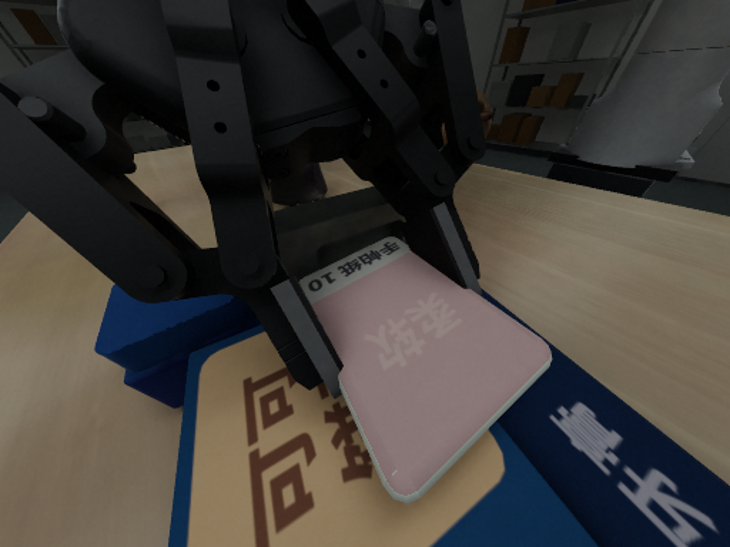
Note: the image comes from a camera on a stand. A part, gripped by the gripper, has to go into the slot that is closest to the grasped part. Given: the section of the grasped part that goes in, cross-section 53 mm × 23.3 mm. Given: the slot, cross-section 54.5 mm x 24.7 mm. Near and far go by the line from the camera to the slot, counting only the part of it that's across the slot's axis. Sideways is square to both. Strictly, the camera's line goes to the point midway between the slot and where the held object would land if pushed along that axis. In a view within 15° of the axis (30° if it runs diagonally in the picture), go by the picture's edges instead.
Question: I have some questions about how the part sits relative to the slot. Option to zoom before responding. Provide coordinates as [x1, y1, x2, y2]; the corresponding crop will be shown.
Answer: [130, 130, 500, 500]
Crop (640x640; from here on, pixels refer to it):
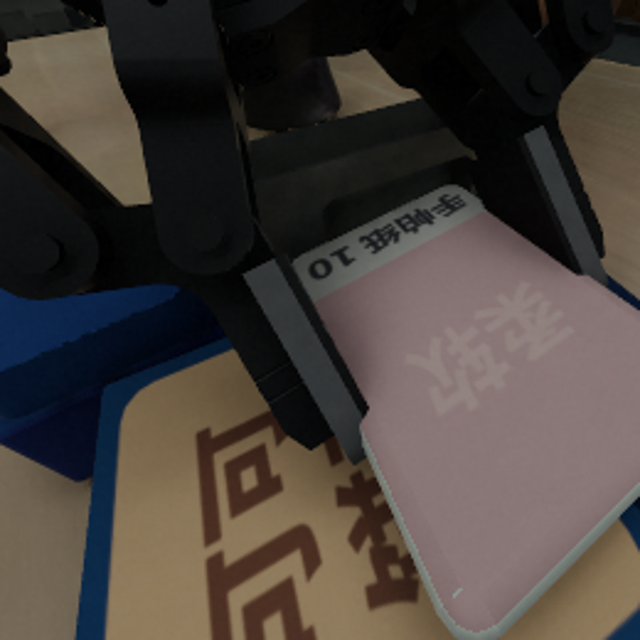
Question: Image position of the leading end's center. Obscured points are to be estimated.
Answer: (380, 243)
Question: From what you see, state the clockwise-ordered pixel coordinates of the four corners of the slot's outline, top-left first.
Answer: (319, 204), (474, 152), (468, 212), (333, 266)
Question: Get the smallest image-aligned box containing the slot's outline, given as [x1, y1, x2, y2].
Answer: [319, 152, 474, 266]
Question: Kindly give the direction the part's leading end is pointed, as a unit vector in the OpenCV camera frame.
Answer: [-0.50, -0.58, 0.64]
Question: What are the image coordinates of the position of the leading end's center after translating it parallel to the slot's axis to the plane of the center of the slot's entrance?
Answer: (361, 219)
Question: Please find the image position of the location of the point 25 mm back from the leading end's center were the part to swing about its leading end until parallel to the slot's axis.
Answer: (428, 300)
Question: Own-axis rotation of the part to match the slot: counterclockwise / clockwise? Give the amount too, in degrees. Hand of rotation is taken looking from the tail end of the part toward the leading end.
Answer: 7 degrees clockwise
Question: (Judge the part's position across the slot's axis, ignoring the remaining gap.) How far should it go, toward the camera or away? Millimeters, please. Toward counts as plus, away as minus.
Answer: -9.5 mm
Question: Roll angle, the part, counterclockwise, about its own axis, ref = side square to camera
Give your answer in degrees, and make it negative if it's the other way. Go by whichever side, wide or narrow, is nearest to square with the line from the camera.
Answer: -16
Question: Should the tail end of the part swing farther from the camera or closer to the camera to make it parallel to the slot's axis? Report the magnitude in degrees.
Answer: 1 degree closer
